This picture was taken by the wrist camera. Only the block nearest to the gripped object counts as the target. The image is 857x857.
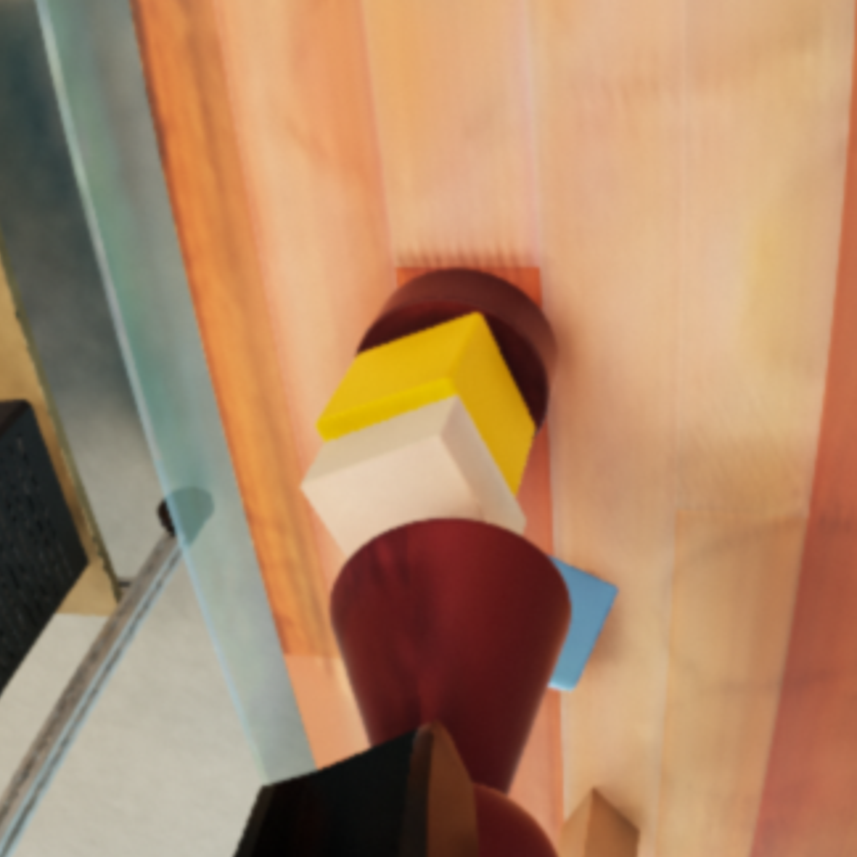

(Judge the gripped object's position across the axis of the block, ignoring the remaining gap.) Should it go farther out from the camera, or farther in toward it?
Farther in toward the camera, 2.6 mm.
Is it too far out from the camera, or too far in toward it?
Too far out from the camera, 2.6 mm.
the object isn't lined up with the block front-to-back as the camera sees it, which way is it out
back, away from the camera
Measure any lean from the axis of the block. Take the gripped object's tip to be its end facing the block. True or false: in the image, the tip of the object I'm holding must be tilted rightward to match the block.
True
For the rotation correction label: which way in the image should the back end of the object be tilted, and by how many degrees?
Left, 11°
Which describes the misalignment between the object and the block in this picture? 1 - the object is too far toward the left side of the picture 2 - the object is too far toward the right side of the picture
2
